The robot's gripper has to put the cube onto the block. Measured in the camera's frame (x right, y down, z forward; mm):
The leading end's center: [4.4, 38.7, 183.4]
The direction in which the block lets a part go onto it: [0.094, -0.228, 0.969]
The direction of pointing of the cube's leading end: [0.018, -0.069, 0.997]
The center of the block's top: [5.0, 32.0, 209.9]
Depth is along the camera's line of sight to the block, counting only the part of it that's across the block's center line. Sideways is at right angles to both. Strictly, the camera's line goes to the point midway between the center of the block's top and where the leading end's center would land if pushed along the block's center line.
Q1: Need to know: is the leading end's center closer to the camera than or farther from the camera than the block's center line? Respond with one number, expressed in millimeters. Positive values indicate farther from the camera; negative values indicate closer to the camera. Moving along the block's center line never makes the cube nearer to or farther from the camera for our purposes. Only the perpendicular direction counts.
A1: 0

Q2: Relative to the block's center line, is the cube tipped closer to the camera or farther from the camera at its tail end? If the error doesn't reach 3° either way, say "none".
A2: Closer

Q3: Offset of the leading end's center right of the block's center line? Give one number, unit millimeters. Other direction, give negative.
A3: 2

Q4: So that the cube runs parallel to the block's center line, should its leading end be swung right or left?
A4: Right
